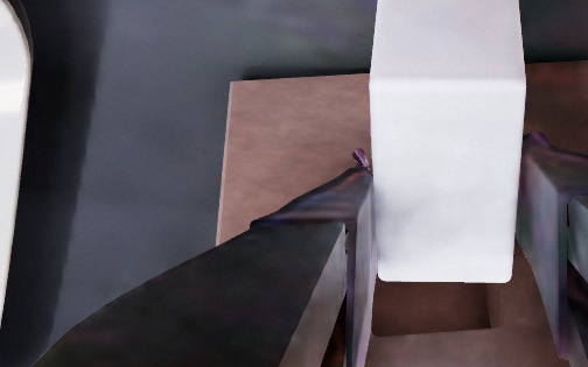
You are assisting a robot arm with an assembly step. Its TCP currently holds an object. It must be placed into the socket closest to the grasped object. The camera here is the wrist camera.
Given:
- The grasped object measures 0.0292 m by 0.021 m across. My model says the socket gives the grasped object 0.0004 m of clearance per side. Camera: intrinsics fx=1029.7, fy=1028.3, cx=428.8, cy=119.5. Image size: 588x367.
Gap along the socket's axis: 10 mm
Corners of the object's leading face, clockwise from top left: [387, 151], [504, 152], [511, 286], [377, 284]
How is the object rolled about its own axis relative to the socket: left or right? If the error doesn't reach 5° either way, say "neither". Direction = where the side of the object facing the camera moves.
Left
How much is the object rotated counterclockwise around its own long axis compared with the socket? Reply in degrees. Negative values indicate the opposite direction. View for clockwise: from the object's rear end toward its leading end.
-6
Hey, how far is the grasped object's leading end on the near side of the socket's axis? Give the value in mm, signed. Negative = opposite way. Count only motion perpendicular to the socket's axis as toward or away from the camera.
0
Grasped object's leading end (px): [445, 214]
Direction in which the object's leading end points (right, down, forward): [0.00, 0.77, 0.63]
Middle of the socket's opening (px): [429, 259]
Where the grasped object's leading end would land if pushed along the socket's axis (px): [444, 258]
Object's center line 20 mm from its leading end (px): [446, 114]
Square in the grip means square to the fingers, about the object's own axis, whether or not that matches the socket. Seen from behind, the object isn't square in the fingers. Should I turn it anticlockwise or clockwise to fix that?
anticlockwise
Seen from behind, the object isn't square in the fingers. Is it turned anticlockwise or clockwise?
clockwise
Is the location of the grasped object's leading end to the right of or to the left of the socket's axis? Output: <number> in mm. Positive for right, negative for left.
2
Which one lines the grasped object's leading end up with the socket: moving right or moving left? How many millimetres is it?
2 mm left
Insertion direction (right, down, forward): [0.00, 0.78, 0.63]
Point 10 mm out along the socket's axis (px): [429, 215]
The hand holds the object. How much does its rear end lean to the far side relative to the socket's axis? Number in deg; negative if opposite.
0
